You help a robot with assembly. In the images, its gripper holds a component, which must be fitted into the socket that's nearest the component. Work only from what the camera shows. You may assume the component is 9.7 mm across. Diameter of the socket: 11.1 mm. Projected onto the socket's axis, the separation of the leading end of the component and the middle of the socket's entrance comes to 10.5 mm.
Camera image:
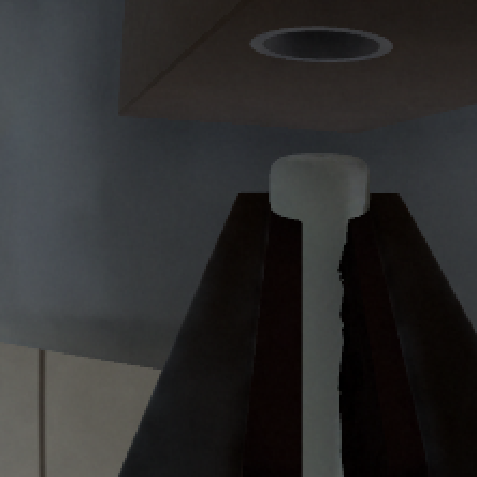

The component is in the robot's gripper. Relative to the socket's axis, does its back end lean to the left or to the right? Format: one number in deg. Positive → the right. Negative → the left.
+1

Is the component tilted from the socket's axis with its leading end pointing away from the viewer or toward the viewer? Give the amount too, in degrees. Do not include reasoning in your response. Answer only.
Toward, 12°

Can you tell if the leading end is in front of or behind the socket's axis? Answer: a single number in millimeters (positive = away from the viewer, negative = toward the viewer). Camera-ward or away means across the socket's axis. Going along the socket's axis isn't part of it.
+2

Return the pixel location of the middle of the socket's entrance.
[321, 45]

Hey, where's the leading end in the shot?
[320, 156]

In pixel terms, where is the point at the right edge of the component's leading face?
[369, 156]

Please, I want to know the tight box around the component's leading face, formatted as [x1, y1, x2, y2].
[270, 151, 369, 161]

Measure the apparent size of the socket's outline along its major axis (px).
117 px

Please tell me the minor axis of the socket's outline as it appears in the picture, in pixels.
29 px

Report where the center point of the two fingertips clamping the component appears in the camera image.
[318, 297]

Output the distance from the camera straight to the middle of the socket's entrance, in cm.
7.5 cm

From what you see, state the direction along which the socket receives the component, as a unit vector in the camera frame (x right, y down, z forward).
[0.02, -1.00, -0.02]

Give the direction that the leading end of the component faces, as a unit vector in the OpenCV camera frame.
[0.00, -0.97, -0.23]

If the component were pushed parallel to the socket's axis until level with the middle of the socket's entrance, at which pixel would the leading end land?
[322, 51]

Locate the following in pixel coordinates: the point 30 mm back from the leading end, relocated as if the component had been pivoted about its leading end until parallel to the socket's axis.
[312, 461]
